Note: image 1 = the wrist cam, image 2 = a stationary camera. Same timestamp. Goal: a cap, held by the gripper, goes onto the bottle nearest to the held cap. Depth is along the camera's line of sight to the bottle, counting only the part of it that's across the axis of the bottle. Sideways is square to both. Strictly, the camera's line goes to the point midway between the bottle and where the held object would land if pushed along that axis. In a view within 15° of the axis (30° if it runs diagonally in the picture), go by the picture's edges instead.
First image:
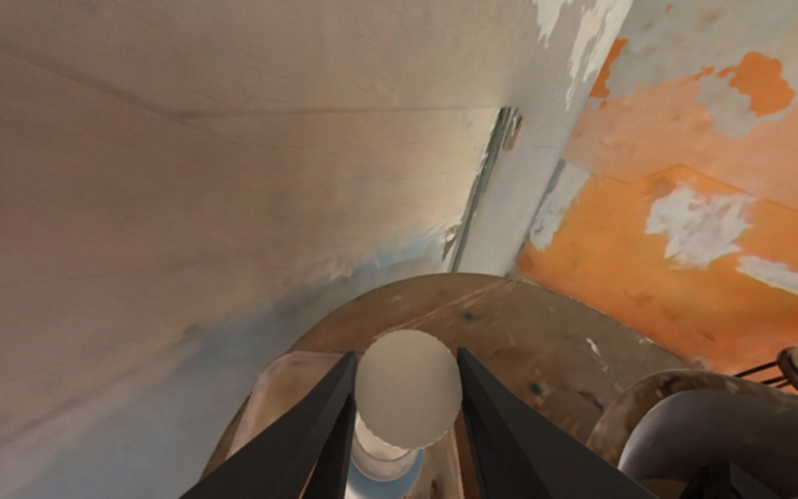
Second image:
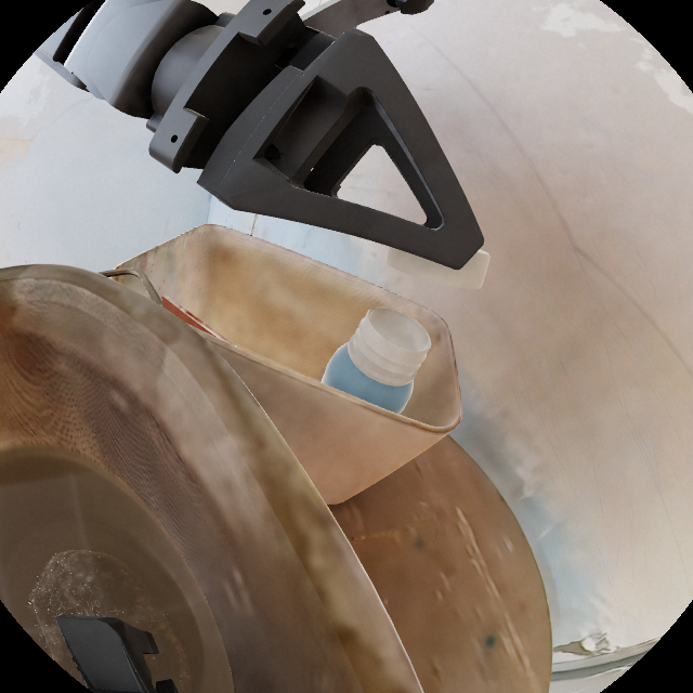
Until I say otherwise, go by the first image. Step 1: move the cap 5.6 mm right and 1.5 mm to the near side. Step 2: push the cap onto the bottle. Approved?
Not yet. That move goes the wrong way. Tilt the cap's top 5 deg right and 15 deg to the far side, pivoting on its lower end. Shift the cap 5.6 mm left and 1.5 mm to the near side. Then slide it straight on.
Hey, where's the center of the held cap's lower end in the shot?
[408, 389]
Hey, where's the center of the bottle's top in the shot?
[387, 419]
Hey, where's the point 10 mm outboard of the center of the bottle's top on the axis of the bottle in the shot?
[389, 411]
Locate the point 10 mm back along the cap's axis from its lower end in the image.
[407, 383]
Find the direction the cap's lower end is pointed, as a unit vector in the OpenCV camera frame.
[0.05, 0.62, 0.78]
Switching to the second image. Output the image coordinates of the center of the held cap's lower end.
[434, 272]
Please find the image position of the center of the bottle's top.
[400, 327]
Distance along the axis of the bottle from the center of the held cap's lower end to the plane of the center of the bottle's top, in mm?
33.3 mm
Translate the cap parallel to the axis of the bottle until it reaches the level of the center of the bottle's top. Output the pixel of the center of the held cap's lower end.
[399, 333]
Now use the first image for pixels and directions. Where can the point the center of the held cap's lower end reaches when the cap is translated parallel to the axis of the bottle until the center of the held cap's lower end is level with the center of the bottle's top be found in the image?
[399, 420]
